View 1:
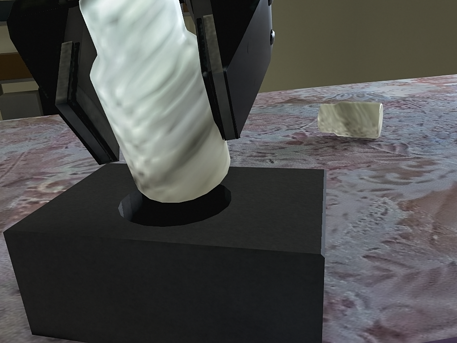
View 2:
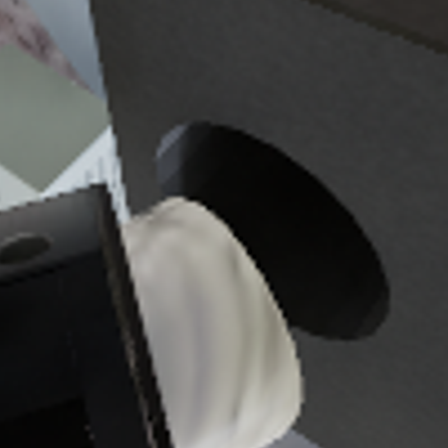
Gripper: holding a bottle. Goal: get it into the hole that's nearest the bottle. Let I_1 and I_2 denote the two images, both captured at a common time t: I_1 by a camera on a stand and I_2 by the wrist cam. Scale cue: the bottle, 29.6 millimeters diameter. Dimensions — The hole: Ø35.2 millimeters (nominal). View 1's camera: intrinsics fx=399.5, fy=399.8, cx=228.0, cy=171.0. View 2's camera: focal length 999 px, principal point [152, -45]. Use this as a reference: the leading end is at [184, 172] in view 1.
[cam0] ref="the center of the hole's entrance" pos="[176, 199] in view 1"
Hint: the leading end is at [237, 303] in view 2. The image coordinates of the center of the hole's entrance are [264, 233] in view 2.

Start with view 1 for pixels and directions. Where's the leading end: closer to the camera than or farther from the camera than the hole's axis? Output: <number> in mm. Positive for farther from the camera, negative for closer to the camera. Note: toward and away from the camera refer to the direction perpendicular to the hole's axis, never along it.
0.4
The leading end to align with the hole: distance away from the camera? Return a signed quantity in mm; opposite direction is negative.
-0.4
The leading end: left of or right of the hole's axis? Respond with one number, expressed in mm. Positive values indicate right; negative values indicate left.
3.5
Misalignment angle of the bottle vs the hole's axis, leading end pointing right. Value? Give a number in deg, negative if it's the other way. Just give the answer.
10
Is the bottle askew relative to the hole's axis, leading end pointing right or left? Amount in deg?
10 degrees right
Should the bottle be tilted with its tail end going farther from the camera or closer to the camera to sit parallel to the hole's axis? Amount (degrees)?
18 degrees farther
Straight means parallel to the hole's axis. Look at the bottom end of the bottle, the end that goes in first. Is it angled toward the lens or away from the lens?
away
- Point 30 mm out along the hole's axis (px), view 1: [165, 105]
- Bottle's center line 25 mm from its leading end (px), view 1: [162, 103]
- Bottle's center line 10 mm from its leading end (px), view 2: [168, 342]
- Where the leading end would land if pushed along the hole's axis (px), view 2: [275, 254]
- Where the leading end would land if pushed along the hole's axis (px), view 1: [186, 198]
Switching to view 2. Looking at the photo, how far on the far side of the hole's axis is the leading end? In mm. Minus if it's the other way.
2.2
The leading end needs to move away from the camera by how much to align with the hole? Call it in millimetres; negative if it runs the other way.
-2.2
